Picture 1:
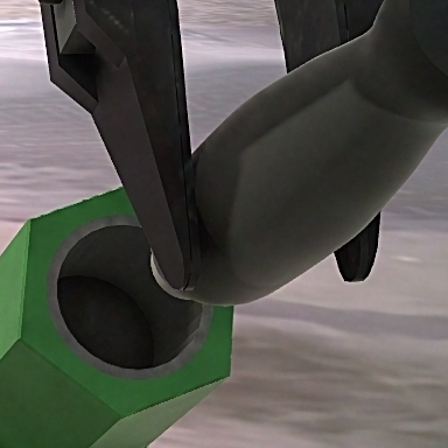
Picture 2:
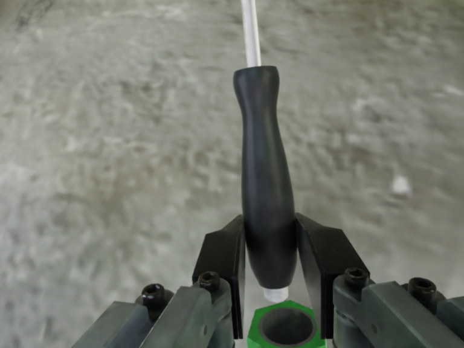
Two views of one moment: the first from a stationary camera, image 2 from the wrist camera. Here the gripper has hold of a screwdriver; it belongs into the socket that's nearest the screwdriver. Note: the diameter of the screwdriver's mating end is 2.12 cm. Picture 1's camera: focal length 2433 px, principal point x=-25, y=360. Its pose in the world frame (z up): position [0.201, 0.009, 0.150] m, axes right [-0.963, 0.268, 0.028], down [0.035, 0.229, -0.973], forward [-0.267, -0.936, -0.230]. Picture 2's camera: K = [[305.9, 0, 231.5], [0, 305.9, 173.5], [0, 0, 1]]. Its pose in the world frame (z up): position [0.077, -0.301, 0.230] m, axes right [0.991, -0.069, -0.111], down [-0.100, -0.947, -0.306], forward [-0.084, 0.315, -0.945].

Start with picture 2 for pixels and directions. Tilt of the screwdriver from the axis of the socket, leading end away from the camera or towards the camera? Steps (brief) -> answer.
Leading end at x=276, y=296
50 mm back along its center line: x=265, y=184
If it were straight, that would be at x=265, y=186
The difference has a component of 1.9 px away from the camera
At about 0.63 px/mm, that's 1.9 / 0.63 = 3.0 mm
Its tail end leans asin(3.0 / 50) = 3° that way, so its leading end points towards the camera
Answer: towards
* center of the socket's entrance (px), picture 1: x=130, y=296
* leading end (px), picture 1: x=184, y=265
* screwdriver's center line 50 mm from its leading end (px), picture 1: x=318, y=153
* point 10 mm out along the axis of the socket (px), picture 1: x=151, y=274
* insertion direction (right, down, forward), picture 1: [-0.25, 0.30, 0.92]
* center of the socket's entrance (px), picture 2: x=286, y=325
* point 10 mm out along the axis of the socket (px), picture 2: x=285, y=305
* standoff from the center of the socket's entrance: 14.7 mm
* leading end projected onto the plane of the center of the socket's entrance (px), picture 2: x=279, y=325
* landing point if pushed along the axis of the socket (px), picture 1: x=151, y=298
